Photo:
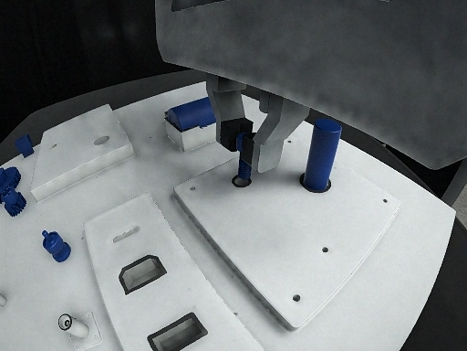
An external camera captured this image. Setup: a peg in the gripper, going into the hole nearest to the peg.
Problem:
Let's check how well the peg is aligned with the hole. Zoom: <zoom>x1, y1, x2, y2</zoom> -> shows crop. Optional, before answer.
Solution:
<zoom>190, 130, 290, 230</zoom>
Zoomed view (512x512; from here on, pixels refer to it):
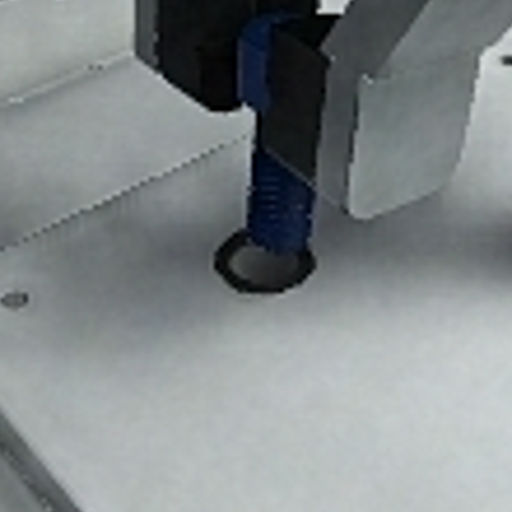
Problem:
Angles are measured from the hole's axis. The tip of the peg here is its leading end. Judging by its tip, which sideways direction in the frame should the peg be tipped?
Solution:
Right
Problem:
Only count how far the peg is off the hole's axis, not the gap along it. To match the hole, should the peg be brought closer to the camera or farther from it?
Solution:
Closer
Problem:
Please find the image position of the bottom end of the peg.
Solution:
[277, 236]
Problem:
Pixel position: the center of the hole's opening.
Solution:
[264, 259]
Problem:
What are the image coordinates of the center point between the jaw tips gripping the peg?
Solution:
[284, 134]
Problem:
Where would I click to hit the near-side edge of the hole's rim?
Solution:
[264, 283]
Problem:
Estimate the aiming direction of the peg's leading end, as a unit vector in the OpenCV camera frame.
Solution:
[-0.05, 0.81, 0.58]
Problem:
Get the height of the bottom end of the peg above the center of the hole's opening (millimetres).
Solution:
2.3 mm
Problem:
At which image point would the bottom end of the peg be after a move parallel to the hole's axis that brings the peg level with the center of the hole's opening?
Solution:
[277, 250]
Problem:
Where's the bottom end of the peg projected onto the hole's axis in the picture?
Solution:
[264, 245]
